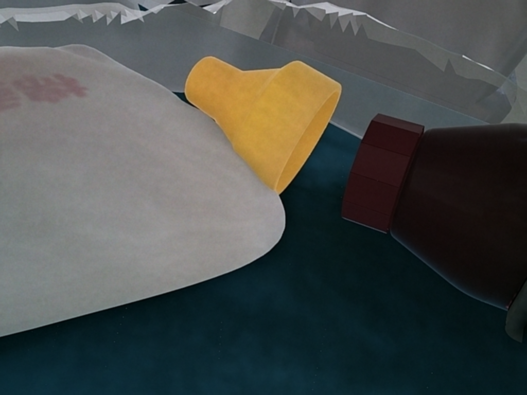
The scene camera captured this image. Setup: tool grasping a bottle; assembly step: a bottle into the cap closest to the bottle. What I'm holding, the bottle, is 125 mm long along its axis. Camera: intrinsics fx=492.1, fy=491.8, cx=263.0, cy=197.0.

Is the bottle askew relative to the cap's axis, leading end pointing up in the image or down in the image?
Down
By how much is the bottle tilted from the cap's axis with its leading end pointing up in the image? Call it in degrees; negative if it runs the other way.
-13
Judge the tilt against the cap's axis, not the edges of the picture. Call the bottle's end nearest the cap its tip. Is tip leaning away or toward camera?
away
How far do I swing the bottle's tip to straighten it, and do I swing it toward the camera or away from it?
7°, toward the camera
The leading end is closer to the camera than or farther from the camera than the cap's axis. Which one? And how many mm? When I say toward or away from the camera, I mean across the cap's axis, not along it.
Unclear from this view: probably between 1.0 mm farther and 11.0 mm farther. A closer look or another angle would help.
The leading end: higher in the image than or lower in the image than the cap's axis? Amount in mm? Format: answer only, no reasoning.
2.2 mm higher
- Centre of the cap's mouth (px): [307, 143]
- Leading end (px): [361, 167]
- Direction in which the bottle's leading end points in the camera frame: [-0.90, -0.32, 0.31]
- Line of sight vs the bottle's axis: 82 degrees
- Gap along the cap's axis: 18.7 mm
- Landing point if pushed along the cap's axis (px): [313, 139]
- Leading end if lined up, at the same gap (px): [356, 172]
